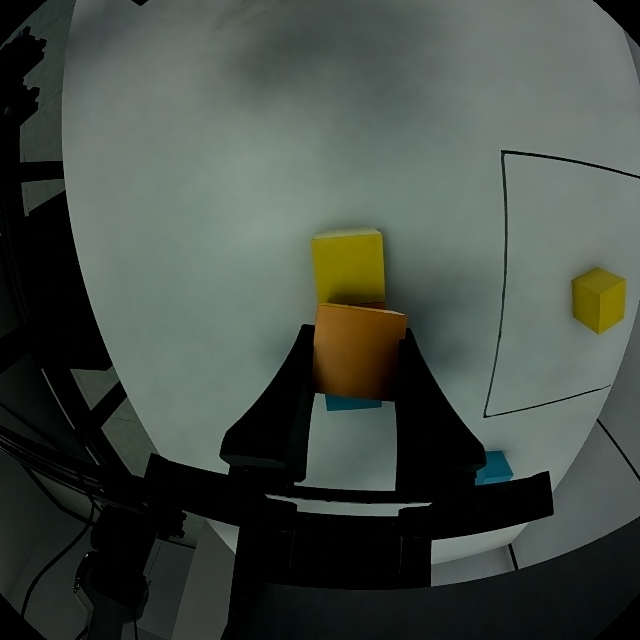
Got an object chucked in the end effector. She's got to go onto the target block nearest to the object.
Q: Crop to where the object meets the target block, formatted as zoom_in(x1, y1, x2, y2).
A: zoom_in(270, 250, 440, 420)
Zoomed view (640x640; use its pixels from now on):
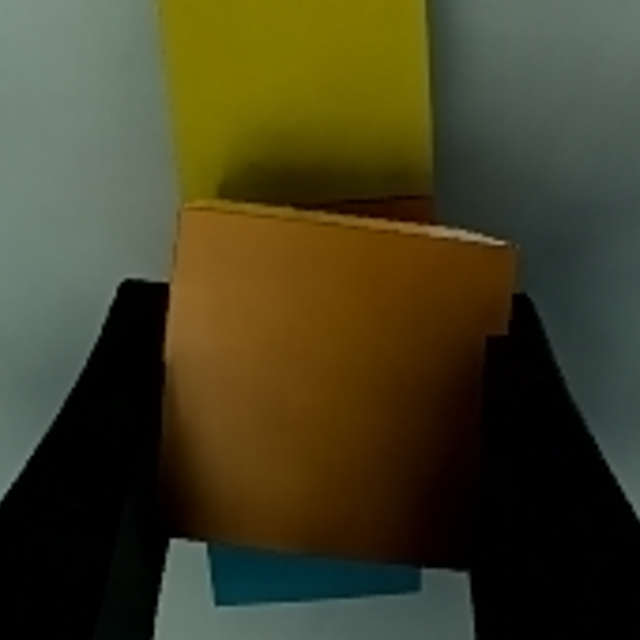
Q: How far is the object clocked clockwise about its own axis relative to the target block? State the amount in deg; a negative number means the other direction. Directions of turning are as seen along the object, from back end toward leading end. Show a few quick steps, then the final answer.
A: Across its leading end, its midline runs from (187, 327) to (445, 359)
Matched to the target block, that would run from (187, 353) to (446, 333)
So it's rolled about 12° clockwise
Answer: 12
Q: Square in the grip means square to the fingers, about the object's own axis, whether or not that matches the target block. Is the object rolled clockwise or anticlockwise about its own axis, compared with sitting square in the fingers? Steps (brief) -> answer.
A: Across its leading end, its midline runs from (187, 327) to (445, 359)
Square in the fingers, that would run from (187, 339) to (446, 347)
So it's rolled about 5° clockwise
Answer: Clockwise
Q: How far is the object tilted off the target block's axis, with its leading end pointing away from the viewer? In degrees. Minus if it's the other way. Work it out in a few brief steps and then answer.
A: Leading end at (317, 343)
30 mm back along its center line: (326, 380)
If it were straight, that would be at (329, 452)
The difference has a component of 65.4 px toward the viewer
At about 6.67 px/mm, that's 65.4 / 6.67 = 9.8 mm
Its back end leans asin(9.8 / 30) = 19° that way, so its leading end points away from the viewer
Answer: 19
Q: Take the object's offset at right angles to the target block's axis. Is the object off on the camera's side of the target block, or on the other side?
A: the camera's side
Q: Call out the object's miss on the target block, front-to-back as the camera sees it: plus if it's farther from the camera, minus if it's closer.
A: -2.6 mm
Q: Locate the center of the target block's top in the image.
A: (315, 321)
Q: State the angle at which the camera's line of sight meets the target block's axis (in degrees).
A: 27
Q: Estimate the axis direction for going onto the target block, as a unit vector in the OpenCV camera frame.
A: [0.05, -0.40, 0.91]
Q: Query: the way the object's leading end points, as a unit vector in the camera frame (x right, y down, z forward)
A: [0.08, -0.08, 0.99]
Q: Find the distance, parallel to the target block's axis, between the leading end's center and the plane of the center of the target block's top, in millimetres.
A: 12.8 mm
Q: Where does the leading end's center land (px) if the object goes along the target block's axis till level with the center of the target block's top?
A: (313, 307)
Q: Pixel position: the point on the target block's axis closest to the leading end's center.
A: (320, 358)
